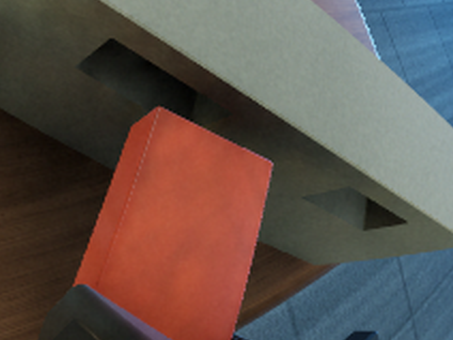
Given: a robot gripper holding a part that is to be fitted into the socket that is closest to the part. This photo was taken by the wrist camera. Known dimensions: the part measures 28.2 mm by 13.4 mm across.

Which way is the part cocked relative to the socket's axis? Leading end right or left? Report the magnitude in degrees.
0 degrees

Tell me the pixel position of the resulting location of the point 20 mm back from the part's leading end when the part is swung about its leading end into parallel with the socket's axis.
[177, 233]

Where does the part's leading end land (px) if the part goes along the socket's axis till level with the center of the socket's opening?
[212, 105]

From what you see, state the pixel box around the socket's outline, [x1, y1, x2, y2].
[74, 37, 234, 132]

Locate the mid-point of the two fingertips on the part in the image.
[136, 323]

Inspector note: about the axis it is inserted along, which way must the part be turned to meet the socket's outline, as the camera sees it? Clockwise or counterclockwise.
clockwise

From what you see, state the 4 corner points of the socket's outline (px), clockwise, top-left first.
[74, 67], [111, 37], [234, 114], [186, 132]

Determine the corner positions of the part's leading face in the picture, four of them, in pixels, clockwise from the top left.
[131, 125], [158, 104], [274, 161], [238, 176]

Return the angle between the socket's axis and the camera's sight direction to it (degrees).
61

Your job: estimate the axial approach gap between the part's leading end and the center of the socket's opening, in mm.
10

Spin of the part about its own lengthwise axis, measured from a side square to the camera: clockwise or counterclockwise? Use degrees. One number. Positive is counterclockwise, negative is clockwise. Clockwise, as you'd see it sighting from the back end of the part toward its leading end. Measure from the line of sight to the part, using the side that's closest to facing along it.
-25

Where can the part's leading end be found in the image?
[202, 144]

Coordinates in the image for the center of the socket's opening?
[153, 90]

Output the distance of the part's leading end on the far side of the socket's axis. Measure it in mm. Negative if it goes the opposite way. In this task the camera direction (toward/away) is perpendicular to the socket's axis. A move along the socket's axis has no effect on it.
-1

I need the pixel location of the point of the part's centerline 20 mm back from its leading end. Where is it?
[176, 233]
